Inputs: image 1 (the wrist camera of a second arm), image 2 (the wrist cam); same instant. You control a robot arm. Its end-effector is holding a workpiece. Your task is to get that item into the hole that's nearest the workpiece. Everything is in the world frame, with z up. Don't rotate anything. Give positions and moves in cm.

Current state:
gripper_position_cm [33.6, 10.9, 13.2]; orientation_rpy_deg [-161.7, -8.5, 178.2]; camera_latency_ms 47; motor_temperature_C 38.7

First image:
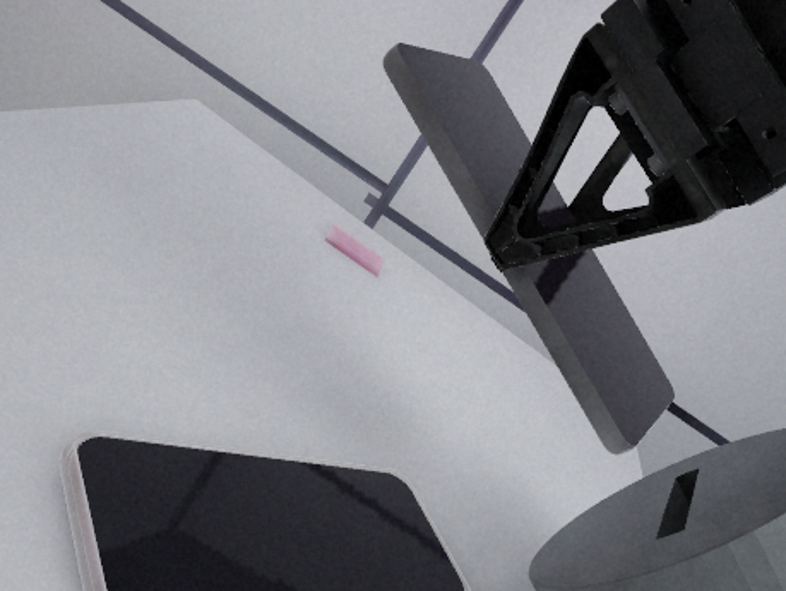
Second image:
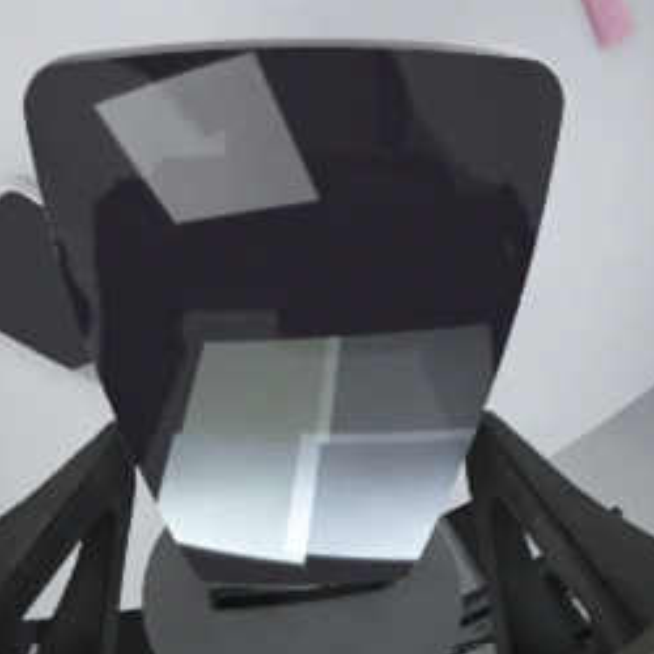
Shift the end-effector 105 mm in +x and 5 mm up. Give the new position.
[44.1, 10.9, 13.7]
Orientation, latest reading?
[-161.7, -8.5, 178.2]
